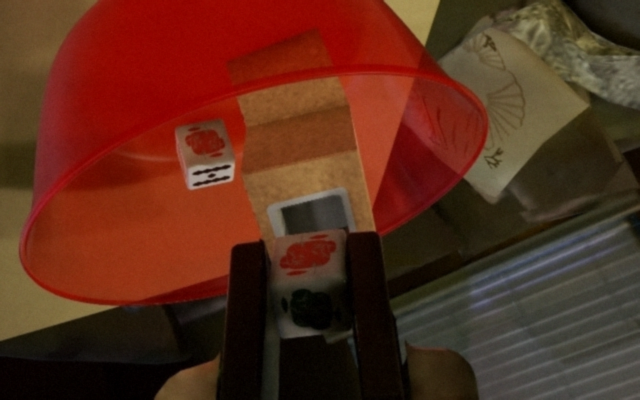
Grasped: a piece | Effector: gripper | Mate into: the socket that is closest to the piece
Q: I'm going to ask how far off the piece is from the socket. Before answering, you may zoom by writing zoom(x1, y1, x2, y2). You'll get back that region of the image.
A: zoom(180, 100, 410, 330)
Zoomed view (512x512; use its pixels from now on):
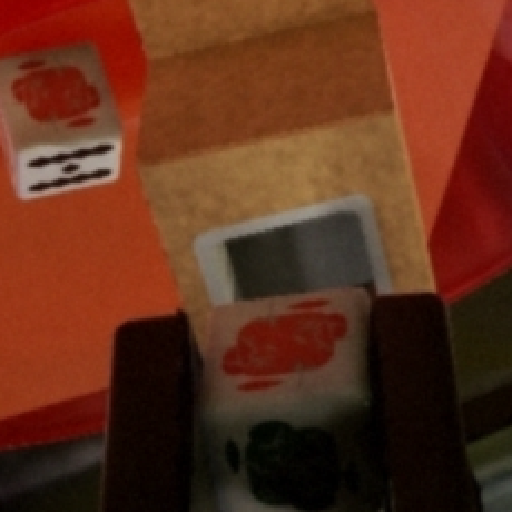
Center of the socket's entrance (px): [299, 286]
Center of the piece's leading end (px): [296, 353]
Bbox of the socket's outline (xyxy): [207, 208, 387, 359]
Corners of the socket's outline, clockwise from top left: [207, 239], [357, 208], [387, 331], [245, 359]
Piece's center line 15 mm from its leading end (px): [296, 458]
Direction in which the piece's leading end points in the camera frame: [-0.01, -0.56, 0.83]
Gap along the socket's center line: 18.9 mm
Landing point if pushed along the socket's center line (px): [291, 246]
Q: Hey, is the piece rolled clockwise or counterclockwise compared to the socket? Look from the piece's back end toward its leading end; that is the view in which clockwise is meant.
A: Clockwise
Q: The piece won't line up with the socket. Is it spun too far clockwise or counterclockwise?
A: It's spun 7° too far clockwise.
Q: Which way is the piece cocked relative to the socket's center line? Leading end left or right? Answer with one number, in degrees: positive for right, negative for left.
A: 1
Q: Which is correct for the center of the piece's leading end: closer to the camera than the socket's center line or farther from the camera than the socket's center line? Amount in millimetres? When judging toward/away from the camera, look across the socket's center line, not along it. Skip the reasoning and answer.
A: Closer, 5.6 mm
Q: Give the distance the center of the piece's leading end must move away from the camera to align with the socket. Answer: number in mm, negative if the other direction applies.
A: 5.6
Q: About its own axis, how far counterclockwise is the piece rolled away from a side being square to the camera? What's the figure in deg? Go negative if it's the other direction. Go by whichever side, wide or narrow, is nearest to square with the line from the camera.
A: 6
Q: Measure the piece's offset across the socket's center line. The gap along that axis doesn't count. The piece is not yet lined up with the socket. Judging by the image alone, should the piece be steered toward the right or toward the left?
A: Toward the right
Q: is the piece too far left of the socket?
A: yes
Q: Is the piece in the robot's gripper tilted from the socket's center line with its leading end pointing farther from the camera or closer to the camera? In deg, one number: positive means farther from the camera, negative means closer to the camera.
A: -1
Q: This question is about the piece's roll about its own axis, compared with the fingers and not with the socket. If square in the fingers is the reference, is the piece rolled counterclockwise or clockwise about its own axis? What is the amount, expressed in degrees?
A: 0 degrees
